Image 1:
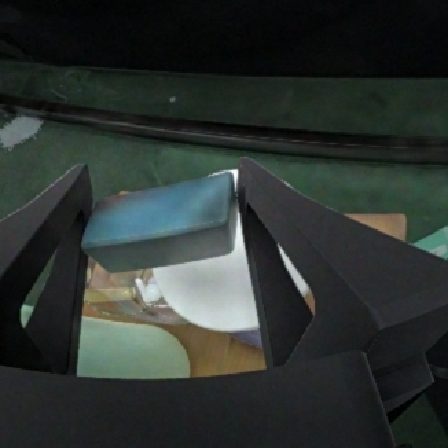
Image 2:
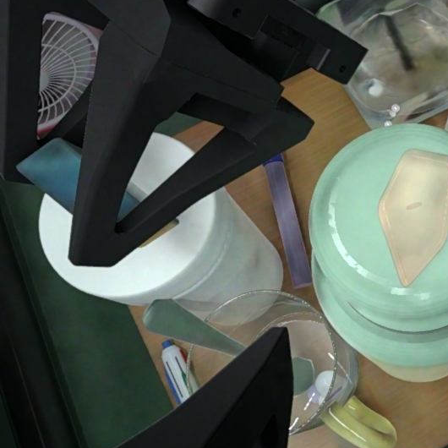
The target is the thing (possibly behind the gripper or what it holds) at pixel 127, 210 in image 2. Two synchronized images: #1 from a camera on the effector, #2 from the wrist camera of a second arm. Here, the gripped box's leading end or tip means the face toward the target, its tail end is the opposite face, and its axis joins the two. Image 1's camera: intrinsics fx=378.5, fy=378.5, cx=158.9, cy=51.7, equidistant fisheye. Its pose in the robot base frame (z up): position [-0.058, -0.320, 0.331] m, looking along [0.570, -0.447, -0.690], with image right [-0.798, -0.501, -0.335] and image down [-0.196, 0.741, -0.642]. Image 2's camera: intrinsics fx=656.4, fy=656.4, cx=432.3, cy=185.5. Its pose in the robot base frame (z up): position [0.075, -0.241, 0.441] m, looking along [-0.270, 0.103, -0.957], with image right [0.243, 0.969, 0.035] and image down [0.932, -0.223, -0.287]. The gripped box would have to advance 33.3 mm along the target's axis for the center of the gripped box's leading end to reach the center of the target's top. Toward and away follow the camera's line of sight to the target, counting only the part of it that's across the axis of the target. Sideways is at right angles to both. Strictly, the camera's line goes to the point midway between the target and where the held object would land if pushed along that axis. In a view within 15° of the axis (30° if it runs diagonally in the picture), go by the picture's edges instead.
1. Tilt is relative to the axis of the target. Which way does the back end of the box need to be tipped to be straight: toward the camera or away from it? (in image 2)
The back end needs to be tipped toward the camera.

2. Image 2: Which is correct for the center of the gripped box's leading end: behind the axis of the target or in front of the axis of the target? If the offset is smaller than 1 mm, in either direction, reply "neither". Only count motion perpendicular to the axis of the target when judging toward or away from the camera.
In front

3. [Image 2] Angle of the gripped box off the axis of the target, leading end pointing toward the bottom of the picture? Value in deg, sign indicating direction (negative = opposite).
-5

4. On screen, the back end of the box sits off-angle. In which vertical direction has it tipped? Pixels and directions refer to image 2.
Down
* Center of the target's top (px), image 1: (231, 246)
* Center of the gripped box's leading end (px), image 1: (174, 243)
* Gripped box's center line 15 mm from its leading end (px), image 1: (164, 225)
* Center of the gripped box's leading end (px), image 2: (122, 205)
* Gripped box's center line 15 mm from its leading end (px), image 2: (96, 194)
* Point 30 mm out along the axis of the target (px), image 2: (93, 189)
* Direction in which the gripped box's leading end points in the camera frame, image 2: [0.13, 0.27, 0.95]
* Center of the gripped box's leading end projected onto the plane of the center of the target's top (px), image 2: (156, 226)
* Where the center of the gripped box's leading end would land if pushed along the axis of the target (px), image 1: (199, 260)
